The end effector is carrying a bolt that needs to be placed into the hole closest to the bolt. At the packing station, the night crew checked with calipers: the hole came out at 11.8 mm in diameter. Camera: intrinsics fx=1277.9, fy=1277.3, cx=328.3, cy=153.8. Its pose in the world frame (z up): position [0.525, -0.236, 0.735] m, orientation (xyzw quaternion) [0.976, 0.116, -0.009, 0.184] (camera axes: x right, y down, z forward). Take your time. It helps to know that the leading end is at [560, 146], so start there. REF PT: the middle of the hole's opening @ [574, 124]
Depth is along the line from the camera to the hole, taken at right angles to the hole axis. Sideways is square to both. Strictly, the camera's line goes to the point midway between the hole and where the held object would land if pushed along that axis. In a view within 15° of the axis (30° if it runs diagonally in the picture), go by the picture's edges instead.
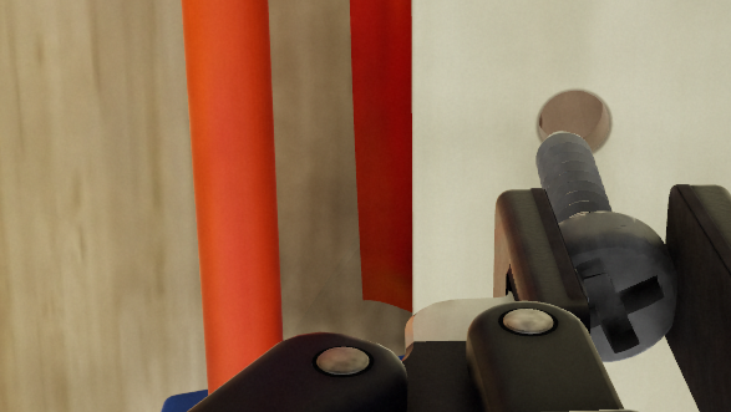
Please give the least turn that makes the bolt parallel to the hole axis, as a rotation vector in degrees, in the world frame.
[-4, -2, 0]
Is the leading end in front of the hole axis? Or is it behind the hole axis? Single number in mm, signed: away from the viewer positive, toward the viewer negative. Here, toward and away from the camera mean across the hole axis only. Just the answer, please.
-2
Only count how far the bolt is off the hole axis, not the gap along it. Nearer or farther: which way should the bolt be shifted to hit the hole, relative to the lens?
Farther
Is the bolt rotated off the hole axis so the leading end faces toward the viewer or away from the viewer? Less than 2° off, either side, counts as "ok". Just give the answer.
toward
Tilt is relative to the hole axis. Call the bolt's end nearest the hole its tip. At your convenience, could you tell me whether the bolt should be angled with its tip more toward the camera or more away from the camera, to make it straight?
Away
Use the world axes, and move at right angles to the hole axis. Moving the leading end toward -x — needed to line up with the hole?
no
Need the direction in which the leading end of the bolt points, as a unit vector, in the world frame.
[-0.03, 0.06, -1.00]
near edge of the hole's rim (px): [563, 93]
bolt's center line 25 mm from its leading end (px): [581, 217]
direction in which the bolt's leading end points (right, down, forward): [0.04, -0.42, 0.91]
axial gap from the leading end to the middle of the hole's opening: 13 mm
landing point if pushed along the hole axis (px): [552, 120]
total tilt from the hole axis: 4°
